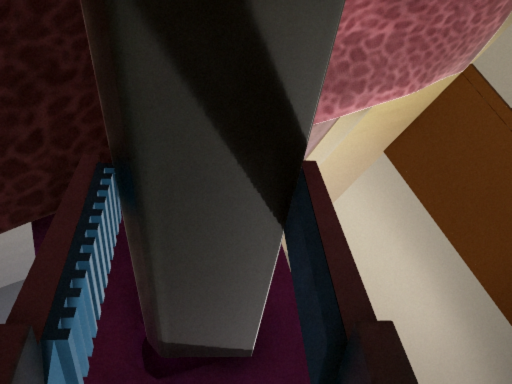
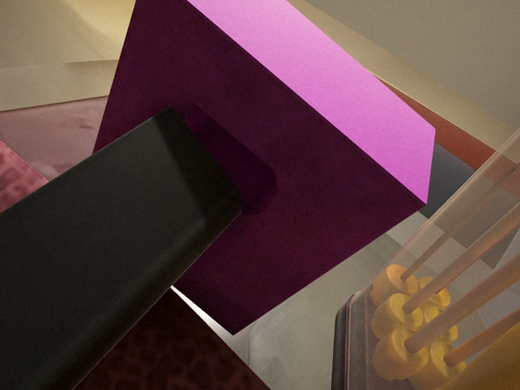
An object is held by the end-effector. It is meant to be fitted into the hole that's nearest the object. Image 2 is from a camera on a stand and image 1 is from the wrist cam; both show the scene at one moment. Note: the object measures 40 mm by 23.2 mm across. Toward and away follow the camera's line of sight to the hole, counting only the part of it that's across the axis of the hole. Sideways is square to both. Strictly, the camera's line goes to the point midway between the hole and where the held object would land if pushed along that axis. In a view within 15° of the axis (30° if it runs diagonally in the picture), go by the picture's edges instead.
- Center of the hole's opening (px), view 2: (225, 166)
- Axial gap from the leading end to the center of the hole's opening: 8.9 mm
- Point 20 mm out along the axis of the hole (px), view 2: (193, 196)
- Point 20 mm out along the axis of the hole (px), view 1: (185, 330)
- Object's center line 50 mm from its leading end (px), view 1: (201, 265)
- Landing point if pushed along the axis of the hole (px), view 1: (199, 331)

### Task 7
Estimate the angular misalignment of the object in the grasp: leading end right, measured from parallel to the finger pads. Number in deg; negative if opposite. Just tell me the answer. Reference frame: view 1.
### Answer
0
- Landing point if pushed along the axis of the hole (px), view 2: (211, 157)

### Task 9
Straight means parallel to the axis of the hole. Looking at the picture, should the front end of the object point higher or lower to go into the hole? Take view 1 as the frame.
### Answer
higher
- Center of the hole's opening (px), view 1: (186, 337)

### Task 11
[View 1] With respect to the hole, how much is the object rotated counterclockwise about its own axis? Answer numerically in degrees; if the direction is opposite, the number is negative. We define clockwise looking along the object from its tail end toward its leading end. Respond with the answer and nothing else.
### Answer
-15

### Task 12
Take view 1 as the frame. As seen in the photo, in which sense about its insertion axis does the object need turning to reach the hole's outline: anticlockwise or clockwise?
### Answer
anticlockwise
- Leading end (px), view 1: (199, 328)
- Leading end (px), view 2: (197, 169)

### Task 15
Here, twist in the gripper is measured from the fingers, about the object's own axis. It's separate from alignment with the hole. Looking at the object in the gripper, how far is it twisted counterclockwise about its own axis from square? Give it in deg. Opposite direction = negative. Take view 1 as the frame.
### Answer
0

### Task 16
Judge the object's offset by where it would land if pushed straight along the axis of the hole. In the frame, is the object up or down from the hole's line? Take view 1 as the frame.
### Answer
It's up from the line in the frame.

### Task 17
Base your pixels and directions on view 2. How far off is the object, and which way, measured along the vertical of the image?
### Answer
5.5 mm toward the top

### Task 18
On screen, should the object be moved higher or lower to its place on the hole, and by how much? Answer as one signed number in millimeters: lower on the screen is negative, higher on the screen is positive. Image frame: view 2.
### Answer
-5.5 mm
